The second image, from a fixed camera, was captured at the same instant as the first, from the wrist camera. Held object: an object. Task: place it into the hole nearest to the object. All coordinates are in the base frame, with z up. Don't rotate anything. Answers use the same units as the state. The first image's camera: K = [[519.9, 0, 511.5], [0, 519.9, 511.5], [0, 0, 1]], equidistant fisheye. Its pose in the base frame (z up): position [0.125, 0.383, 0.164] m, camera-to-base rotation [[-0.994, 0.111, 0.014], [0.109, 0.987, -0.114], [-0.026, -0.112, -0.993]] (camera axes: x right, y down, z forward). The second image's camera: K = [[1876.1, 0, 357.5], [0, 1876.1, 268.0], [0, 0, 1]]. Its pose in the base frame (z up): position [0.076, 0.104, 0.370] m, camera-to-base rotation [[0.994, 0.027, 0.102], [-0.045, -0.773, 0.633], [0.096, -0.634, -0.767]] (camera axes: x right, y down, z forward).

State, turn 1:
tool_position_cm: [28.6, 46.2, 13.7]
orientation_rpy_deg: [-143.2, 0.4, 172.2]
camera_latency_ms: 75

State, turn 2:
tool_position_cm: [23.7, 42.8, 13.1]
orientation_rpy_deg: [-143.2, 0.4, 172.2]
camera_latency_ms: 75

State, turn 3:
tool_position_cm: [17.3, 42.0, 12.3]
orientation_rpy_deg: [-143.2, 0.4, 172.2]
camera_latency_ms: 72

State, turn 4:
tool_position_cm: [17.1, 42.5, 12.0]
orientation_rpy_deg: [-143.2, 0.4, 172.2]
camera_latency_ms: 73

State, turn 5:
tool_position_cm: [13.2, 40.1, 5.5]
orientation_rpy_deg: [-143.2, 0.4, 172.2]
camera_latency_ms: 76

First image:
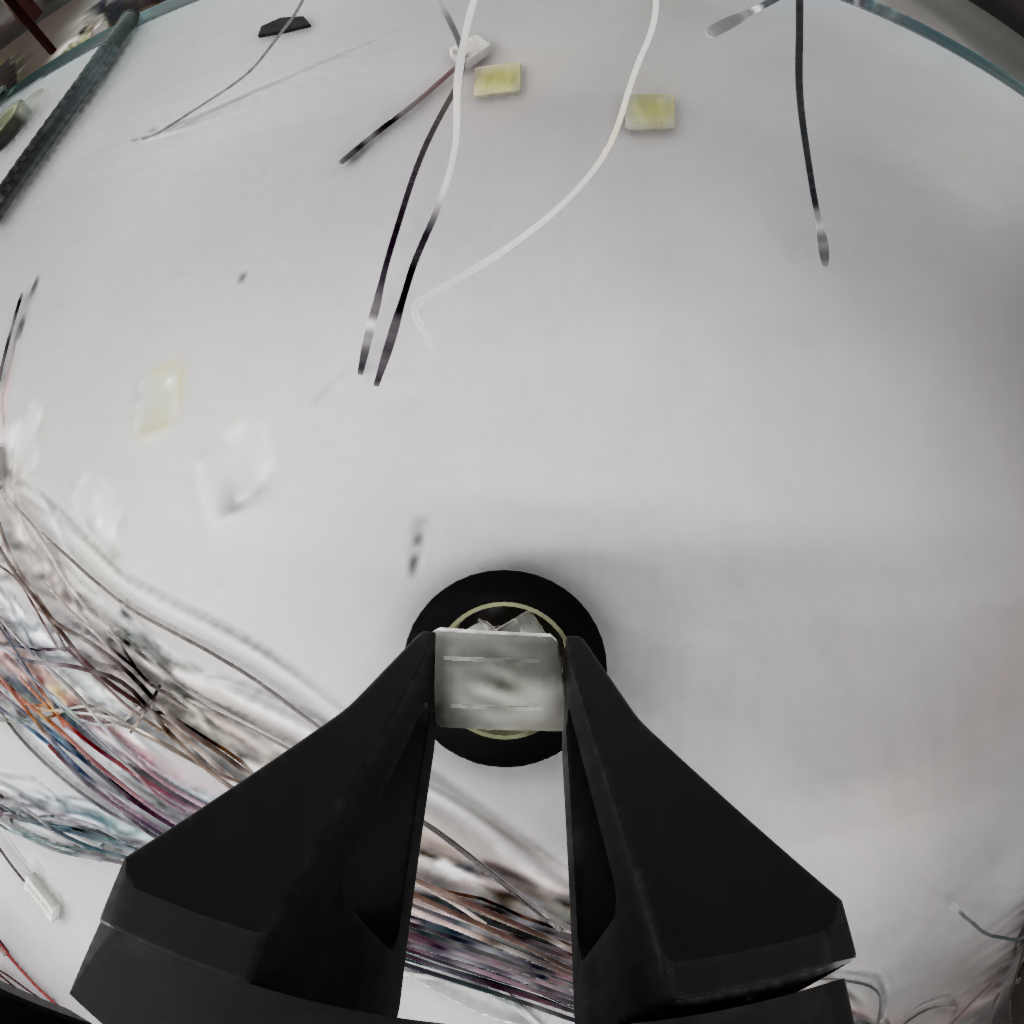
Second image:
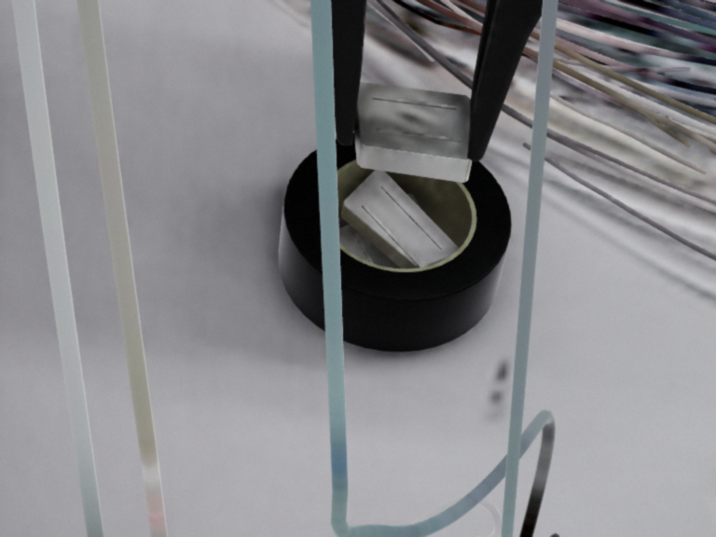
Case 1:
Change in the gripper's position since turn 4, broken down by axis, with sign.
[-3.9, -2.4, -6.5]

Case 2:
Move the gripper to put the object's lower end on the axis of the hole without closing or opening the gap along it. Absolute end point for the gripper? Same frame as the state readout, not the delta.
[13.3, 40.6, 5.5]

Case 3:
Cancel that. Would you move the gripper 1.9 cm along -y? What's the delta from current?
[0.0, -1.9, 0.0]
